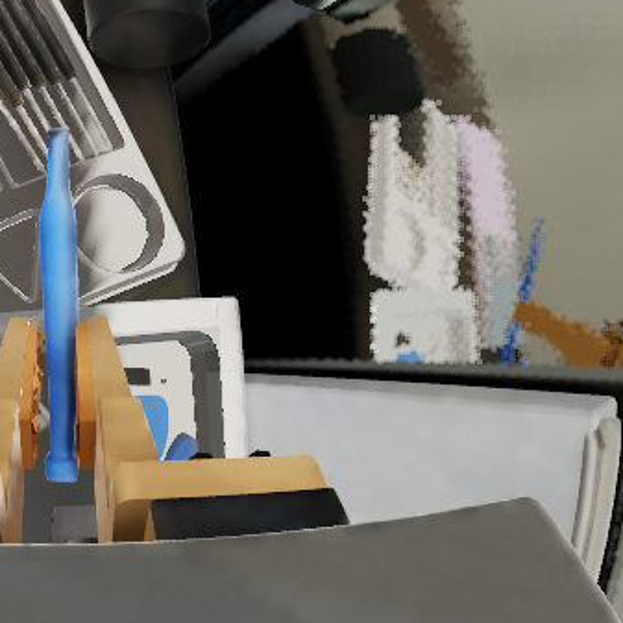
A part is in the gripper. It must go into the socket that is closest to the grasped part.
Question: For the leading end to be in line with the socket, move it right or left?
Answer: right
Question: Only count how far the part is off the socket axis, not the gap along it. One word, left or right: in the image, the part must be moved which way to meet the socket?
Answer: right
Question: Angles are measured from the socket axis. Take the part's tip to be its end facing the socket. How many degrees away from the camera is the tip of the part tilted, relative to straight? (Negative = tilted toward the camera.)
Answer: 9°
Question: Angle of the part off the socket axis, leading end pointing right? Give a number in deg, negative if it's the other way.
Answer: -1
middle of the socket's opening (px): [83, 543]
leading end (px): [62, 482]
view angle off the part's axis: 52 deg
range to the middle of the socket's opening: 14.7 cm
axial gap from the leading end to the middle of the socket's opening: 2.04 cm
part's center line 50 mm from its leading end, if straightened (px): [53, 290]
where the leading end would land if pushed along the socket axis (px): [65, 544]
